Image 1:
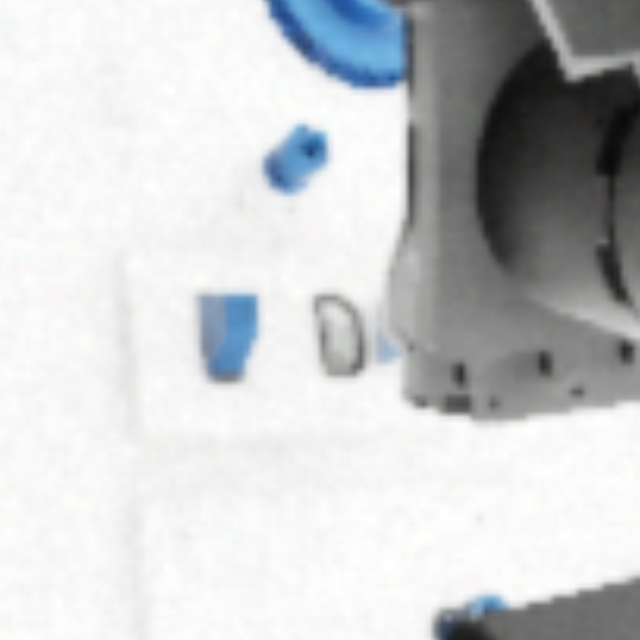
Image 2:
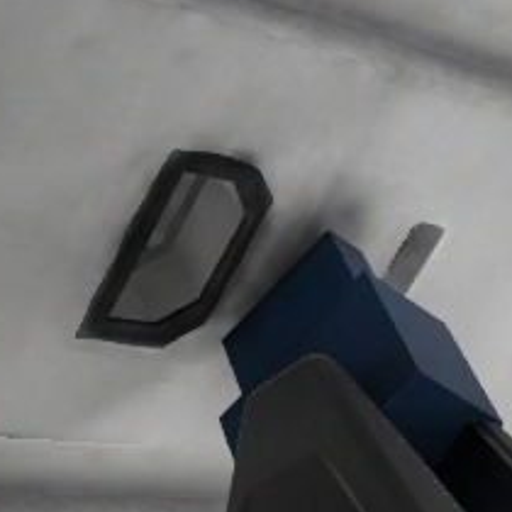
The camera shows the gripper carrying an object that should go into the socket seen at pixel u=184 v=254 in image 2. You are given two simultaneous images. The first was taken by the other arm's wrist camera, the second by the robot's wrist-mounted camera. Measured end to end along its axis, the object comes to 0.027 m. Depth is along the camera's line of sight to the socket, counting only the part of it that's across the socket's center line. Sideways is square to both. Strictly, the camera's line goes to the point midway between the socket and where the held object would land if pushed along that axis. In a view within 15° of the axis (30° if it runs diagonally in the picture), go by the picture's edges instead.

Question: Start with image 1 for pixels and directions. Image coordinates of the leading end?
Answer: [390, 334]

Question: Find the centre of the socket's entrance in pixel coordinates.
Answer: [340, 335]

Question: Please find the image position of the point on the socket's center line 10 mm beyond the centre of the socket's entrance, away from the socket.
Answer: [359, 322]

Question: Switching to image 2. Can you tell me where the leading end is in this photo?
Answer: [300, 302]

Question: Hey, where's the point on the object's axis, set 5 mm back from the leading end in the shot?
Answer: [313, 331]

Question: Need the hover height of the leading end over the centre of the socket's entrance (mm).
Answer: 3.8 mm

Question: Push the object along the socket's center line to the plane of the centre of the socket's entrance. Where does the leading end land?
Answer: [284, 280]

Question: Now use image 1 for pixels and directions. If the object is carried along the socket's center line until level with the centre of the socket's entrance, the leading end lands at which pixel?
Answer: [382, 339]

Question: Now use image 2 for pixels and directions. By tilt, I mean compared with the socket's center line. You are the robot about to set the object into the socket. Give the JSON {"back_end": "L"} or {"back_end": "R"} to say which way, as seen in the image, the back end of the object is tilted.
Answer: {"back_end": "L"}

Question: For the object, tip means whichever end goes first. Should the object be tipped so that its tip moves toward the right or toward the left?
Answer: Its tip should move toward the left.

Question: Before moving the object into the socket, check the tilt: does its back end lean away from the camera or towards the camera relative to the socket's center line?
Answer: towards

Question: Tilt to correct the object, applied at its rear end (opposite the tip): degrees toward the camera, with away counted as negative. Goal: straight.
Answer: -9.8°

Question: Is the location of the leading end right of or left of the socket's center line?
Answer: right

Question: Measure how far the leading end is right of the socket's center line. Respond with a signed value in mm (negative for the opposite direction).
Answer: +6.8

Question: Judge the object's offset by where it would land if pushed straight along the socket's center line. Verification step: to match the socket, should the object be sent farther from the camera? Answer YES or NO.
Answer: NO
